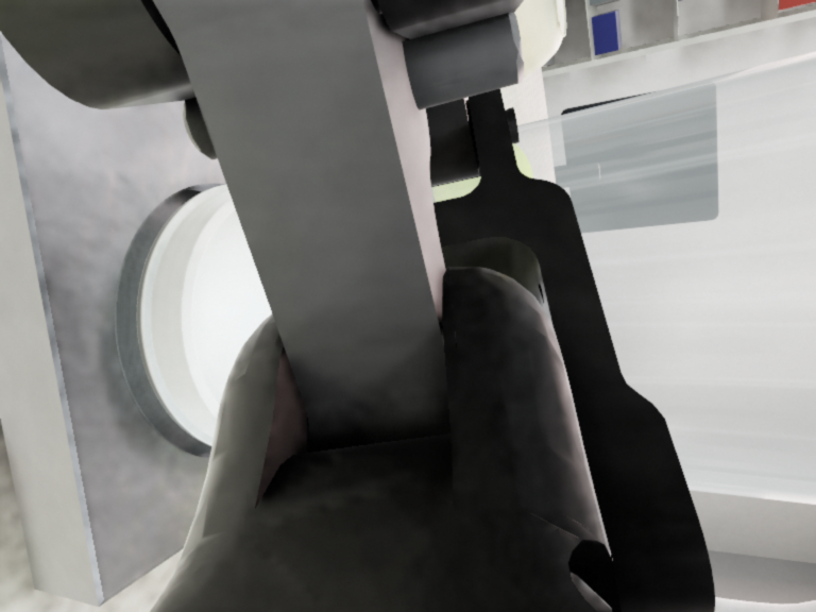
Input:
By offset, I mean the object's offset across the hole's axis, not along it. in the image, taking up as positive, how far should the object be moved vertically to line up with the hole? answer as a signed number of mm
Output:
-0.6 mm

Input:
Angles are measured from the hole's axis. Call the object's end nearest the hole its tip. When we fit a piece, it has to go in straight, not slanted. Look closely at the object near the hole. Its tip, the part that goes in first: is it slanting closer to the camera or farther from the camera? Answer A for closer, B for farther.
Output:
B
